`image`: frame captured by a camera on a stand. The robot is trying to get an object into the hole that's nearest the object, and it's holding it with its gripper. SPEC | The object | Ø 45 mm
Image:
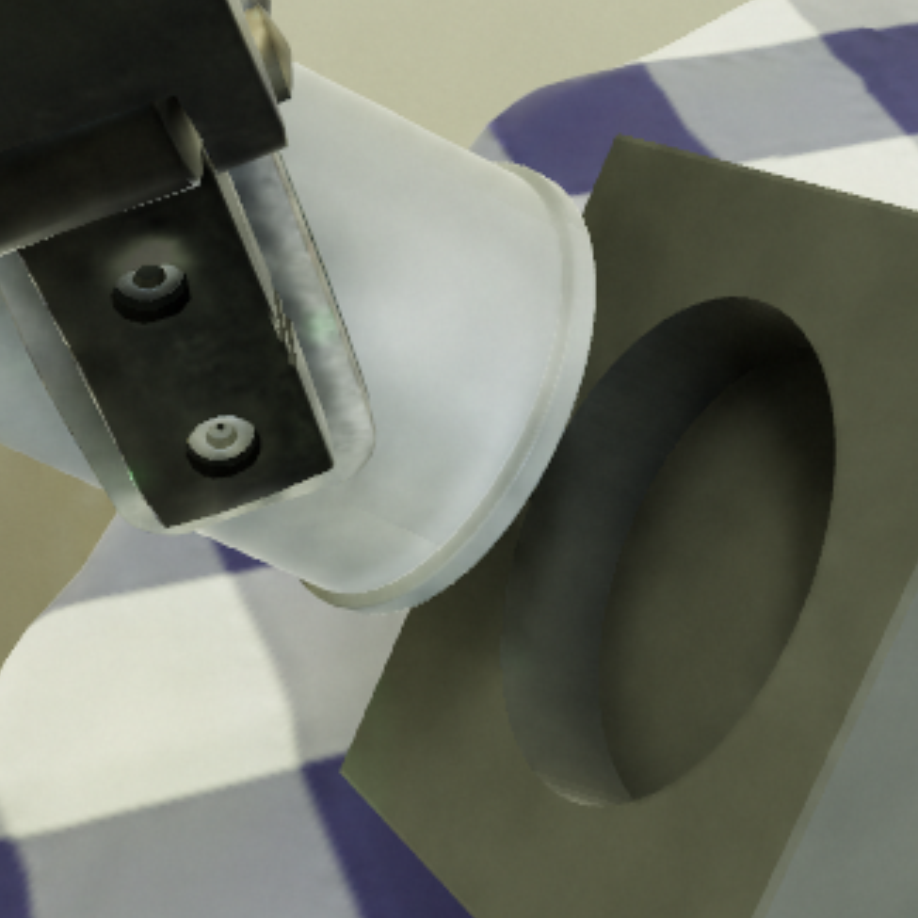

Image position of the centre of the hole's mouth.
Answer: (653, 547)
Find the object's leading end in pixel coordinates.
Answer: (437, 391)
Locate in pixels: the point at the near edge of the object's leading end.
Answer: (562, 439)
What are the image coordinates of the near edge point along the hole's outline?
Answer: (802, 610)
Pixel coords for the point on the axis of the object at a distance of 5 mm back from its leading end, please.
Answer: (395, 371)
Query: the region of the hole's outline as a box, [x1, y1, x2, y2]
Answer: [500, 298, 834, 805]
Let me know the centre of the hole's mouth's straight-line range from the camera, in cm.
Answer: 19.0 cm
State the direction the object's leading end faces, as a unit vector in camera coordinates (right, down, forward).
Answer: [0.73, 0.31, 0.61]
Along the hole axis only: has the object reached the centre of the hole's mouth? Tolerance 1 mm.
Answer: No
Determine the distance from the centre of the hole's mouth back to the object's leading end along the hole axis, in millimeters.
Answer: 16.1 mm
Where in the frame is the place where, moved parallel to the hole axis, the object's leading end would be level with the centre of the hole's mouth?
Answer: (572, 447)
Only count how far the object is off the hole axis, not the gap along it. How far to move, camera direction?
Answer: 20.3 mm toward the camera.
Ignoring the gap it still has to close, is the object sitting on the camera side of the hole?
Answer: No
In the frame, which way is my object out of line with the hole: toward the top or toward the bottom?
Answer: top
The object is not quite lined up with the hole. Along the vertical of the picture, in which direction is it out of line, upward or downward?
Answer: Upward
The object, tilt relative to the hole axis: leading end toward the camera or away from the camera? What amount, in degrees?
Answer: Away, 5 degrees
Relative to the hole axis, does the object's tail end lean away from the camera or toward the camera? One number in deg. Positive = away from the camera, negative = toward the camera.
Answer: -5
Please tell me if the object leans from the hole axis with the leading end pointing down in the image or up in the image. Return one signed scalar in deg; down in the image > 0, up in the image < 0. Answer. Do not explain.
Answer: 3
